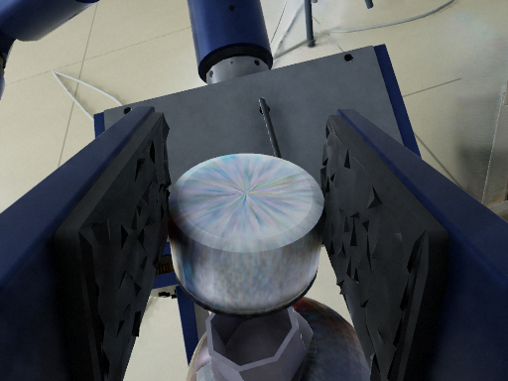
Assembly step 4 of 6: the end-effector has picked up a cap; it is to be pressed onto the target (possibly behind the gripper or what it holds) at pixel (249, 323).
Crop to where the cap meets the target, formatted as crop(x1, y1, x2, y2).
crop(100, 71, 410, 381)
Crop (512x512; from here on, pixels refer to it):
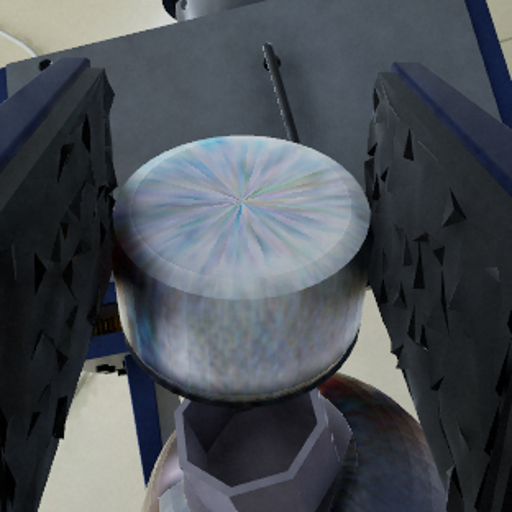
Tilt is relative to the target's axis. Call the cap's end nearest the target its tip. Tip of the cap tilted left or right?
Left
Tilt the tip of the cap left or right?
Right
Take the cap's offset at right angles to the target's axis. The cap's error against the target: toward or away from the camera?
Toward
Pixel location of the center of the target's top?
(247, 417)
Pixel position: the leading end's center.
(241, 307)
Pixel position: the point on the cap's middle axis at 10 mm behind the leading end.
(240, 252)
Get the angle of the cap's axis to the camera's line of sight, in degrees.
43
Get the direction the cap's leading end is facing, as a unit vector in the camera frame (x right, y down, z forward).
[0.00, 0.78, 0.62]
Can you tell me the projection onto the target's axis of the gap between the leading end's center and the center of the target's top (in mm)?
31
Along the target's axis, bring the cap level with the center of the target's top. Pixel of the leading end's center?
(286, 422)
